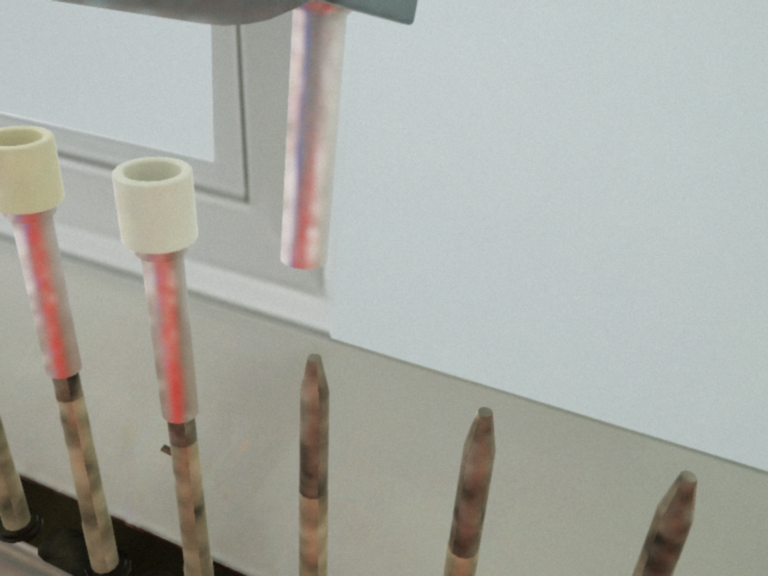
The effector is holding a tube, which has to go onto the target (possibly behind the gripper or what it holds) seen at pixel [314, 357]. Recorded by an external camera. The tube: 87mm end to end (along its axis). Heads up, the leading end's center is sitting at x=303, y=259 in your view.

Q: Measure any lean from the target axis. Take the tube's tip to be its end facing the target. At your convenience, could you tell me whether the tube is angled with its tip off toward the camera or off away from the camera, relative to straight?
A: Toward
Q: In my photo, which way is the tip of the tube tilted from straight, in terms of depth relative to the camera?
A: Toward the camera
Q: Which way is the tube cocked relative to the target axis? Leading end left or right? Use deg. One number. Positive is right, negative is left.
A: -3
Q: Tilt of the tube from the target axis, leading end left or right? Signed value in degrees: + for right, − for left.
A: -3
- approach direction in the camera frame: [-0.05, 0.86, 0.51]
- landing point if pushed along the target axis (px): x=304, y=365
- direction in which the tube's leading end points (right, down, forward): [-0.11, 0.90, 0.43]
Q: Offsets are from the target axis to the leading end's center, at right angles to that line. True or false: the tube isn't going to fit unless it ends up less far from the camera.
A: False
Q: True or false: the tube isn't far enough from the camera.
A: True
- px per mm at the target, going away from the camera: 2.1
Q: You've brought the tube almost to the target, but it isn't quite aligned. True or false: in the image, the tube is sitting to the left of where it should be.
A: True
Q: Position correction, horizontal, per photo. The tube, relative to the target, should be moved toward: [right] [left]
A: Right
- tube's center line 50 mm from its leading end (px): x=316, y=59
